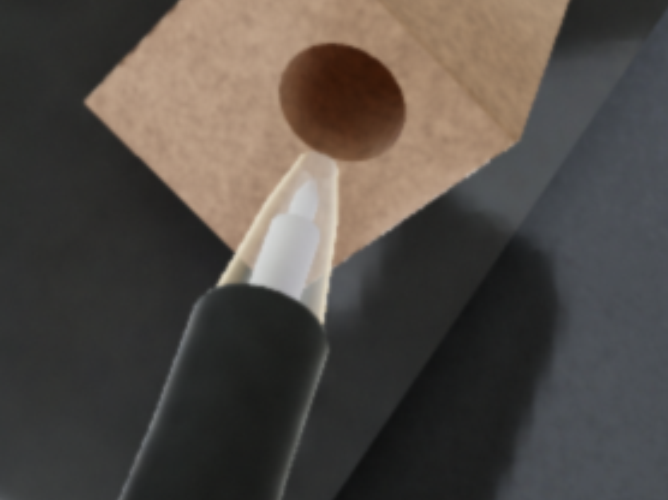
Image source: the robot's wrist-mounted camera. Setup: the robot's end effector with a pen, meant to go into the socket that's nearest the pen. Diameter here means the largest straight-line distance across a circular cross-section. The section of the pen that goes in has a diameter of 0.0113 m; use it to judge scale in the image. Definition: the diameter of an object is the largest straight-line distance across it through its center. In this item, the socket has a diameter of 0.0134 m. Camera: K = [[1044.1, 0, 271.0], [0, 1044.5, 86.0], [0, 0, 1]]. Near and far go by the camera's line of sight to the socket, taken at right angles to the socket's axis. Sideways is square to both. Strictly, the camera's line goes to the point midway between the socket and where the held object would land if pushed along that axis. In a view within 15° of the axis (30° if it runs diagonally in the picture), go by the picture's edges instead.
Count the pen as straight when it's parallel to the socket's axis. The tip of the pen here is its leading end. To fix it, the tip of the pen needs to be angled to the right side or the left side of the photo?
It needs to be angled to the right side.
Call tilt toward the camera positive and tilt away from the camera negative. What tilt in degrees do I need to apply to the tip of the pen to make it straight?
-14°
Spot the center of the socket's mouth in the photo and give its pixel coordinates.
[340, 103]
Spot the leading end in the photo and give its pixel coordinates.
[318, 164]
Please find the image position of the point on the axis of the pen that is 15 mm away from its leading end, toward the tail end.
[271, 300]
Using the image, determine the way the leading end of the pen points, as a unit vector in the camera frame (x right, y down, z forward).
[0.29, -0.70, 0.66]
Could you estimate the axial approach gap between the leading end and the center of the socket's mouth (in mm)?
11.3 mm
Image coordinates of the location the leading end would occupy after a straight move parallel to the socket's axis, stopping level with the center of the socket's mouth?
[355, 107]
